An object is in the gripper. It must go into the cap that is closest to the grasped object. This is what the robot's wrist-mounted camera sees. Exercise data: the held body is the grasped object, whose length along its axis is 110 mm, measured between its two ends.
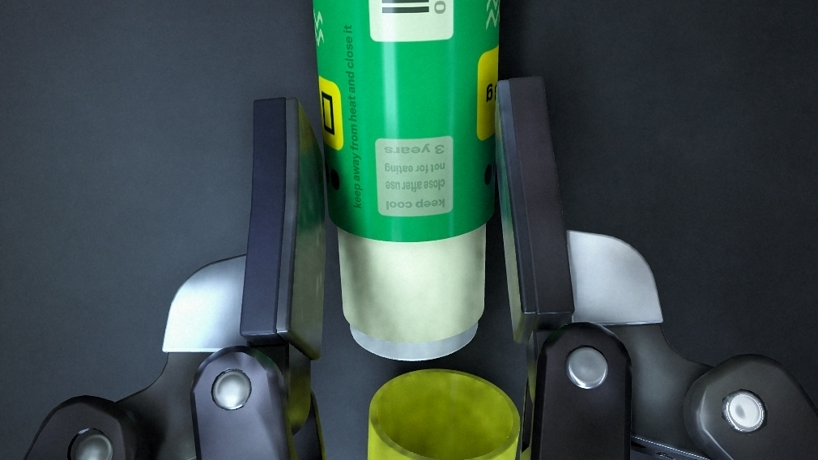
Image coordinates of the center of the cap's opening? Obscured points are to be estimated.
x=444, y=412

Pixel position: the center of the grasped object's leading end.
x=414, y=326

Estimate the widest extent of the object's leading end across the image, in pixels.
127

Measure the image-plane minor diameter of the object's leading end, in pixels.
68

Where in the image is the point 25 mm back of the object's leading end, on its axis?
x=411, y=207

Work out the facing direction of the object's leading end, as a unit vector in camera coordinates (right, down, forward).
[0.02, 0.91, 0.41]

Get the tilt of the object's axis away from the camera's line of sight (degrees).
58

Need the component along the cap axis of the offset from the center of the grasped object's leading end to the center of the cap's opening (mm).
18.9

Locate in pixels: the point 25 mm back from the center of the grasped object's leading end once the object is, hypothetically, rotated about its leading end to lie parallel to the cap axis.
x=422, y=207

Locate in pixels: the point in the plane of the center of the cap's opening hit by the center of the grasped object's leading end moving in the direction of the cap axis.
x=408, y=405

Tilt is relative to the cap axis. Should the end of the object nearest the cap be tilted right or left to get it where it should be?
left

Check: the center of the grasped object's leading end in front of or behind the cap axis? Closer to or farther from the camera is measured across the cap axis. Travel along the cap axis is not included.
behind

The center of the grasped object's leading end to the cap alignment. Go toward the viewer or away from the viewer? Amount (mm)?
1.3 mm toward

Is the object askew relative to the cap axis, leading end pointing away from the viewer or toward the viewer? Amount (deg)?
0°

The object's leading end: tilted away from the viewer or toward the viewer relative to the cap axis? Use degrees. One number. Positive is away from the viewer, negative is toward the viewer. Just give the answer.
0
